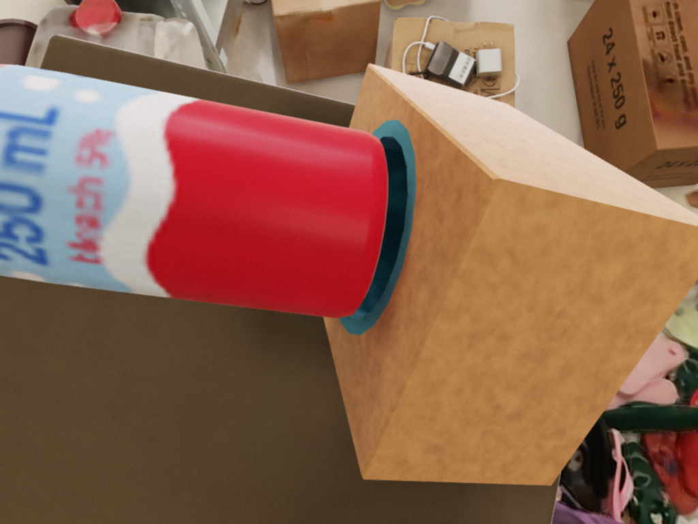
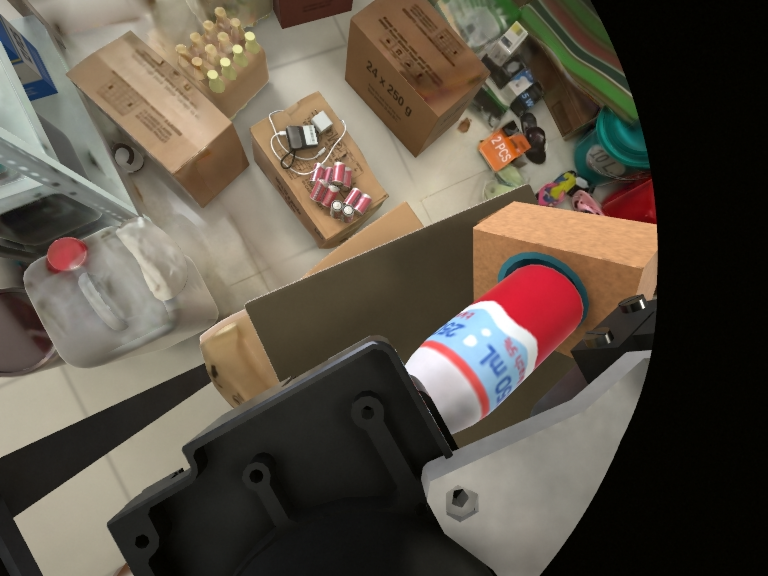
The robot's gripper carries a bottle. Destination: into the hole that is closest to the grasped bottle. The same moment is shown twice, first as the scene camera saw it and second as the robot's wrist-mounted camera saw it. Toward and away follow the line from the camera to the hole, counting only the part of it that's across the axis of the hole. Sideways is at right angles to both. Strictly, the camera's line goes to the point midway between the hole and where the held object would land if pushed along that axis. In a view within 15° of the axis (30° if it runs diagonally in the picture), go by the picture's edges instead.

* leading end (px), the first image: (365, 228)
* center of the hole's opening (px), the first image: (367, 227)
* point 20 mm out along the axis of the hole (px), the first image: (292, 213)
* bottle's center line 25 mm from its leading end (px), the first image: (264, 212)
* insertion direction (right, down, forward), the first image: [0.94, 0.16, 0.30]
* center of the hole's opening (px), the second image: (538, 294)
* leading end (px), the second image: (546, 296)
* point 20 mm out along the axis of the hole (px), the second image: (521, 310)
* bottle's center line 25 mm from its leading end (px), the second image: (520, 319)
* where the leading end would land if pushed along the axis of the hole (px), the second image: (548, 294)
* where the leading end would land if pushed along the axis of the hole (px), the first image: (375, 230)
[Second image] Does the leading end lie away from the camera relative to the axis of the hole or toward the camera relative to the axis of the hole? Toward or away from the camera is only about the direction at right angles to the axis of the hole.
toward
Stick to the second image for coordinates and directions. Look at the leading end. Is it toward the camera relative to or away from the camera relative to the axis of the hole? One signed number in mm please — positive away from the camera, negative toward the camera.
-5
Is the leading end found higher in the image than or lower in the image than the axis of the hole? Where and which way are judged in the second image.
lower
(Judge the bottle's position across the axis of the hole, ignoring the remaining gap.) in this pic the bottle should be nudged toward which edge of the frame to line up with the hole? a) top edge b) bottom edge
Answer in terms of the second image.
a
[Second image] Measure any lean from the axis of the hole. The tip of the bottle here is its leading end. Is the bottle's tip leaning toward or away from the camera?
It's leaning toward the camera.
